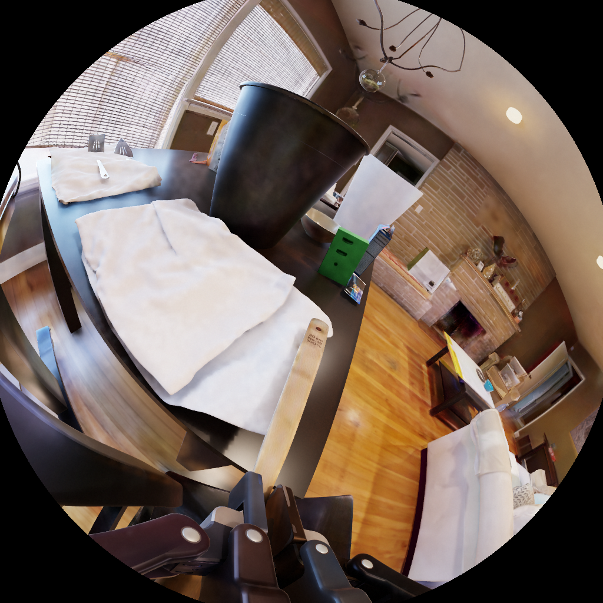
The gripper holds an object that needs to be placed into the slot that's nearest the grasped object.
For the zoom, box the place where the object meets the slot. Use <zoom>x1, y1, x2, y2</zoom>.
<zoom>200, 220, 410, 430</zoom>
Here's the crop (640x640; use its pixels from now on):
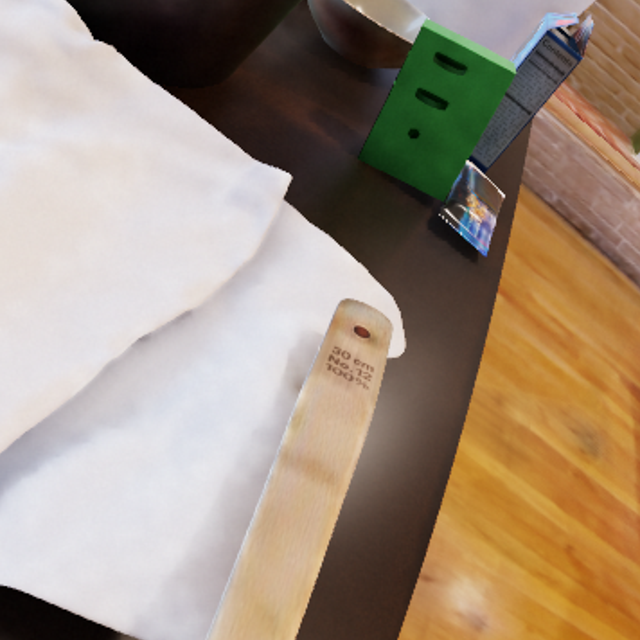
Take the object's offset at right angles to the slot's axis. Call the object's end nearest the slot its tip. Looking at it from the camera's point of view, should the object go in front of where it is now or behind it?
front
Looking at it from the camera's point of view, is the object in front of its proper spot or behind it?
behind
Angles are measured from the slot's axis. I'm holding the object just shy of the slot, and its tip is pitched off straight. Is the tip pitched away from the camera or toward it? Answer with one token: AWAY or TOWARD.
AWAY
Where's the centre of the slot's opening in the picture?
(431, 99)
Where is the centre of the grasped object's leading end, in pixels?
(366, 312)
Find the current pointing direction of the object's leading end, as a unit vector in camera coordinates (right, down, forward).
[0.22, -0.38, 0.90]
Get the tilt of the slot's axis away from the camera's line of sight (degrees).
18.0
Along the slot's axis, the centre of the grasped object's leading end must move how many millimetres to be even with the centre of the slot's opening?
Hard to tell from this far: probably 214 to 262 mm. A closer look would settle it.
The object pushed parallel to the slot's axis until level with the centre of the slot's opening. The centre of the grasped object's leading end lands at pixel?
(429, 107)
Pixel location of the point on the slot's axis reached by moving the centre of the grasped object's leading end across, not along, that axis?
(368, 300)
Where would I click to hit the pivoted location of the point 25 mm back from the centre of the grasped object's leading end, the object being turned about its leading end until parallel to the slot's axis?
(352, 354)
